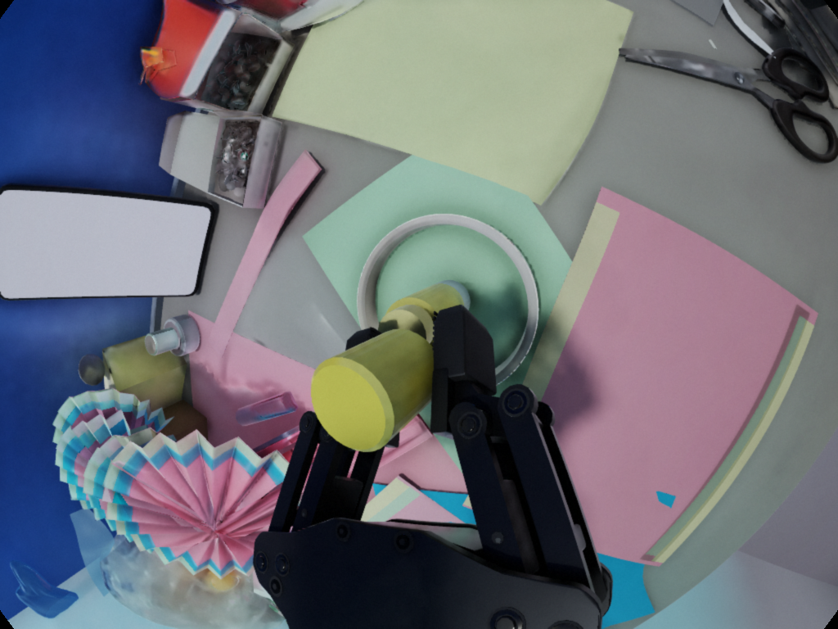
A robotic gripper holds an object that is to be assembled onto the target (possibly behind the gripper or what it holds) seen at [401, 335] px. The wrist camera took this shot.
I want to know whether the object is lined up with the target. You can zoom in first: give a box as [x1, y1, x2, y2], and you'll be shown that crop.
[250, 270, 480, 500]
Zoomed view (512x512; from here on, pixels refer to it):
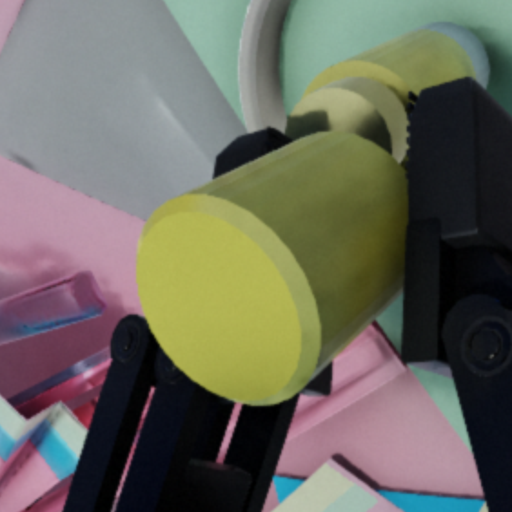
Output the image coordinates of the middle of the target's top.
[336, 145]
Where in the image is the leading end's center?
[343, 221]
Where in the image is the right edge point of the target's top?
[392, 150]
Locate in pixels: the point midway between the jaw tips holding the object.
[374, 116]
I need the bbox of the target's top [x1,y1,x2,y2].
[284, 88, 391, 199]
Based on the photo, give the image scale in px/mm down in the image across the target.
6.9
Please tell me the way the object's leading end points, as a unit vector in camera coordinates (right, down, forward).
[0.45, -0.20, 0.87]
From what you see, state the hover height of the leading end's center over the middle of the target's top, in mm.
22 mm
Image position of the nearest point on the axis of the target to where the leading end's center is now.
[269, 193]
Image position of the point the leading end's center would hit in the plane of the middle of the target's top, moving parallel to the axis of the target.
[398, 166]
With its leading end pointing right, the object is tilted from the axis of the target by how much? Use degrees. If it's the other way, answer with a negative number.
+9
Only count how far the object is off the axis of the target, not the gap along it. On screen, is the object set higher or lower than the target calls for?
lower
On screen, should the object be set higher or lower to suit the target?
higher
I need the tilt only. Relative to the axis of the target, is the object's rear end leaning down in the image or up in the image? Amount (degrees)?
down, 1 degree
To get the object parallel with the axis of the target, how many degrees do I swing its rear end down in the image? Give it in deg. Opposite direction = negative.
-1
